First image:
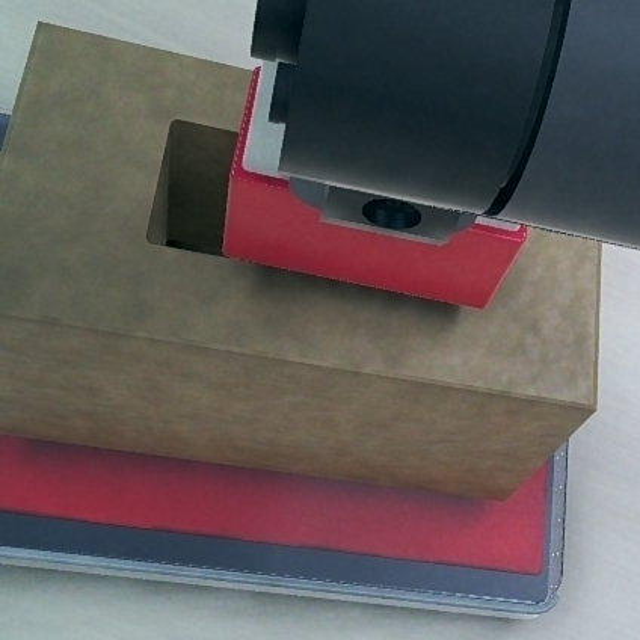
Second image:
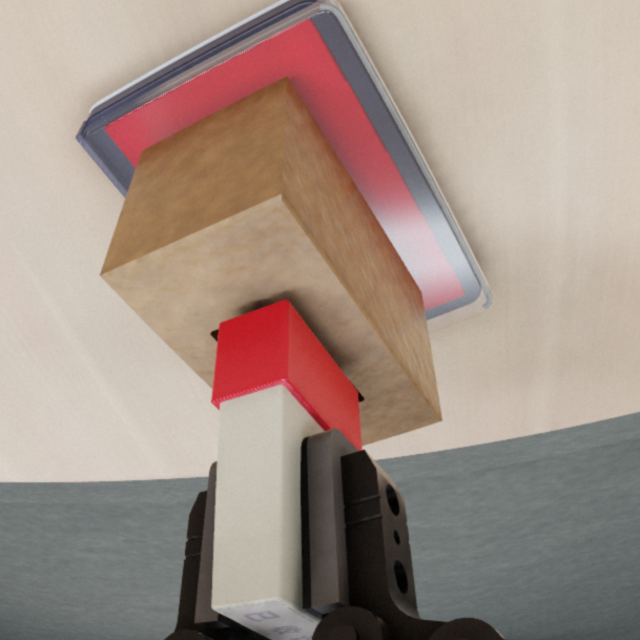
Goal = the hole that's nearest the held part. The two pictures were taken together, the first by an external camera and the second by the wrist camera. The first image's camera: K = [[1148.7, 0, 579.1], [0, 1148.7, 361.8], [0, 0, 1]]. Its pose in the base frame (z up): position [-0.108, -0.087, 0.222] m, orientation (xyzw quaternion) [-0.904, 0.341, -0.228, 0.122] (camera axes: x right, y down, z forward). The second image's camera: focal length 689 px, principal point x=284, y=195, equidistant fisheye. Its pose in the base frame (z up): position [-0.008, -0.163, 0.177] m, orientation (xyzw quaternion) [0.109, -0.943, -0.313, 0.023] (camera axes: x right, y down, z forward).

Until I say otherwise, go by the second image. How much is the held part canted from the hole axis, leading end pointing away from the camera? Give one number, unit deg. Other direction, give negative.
0

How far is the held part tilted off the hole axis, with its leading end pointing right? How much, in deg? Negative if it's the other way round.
-1

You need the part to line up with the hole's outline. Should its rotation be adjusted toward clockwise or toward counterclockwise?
It should be adjusted toward counterclockwise.

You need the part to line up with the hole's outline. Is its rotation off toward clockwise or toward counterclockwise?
It's off toward clockwise.

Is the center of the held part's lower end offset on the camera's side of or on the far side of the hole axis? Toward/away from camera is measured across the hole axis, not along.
Camera's side

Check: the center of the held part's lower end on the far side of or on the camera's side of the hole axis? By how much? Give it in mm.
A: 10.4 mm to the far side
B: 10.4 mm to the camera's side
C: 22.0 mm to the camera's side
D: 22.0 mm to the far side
B

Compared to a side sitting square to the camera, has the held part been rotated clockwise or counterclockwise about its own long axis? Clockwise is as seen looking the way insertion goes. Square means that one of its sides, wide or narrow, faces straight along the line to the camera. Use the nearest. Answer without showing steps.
Counterclockwise
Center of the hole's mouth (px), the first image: x=304, y=207
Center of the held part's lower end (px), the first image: x=366, y=232
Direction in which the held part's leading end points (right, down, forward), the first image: [-0.32, 0.37, 0.87]
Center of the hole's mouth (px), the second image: x=291, y=369
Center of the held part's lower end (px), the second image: x=292, y=360
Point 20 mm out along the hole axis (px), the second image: x=289, y=435
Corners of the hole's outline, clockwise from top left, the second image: x=208, y=332, x=286, y=303, x=365, y=400, x=295, y=422
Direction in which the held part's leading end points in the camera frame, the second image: [0.01, -0.60, 0.80]
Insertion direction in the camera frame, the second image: [0.02, -0.59, 0.80]
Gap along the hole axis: 5.8 mm
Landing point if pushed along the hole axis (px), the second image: x=292, y=341
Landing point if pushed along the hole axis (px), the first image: x=359, y=250
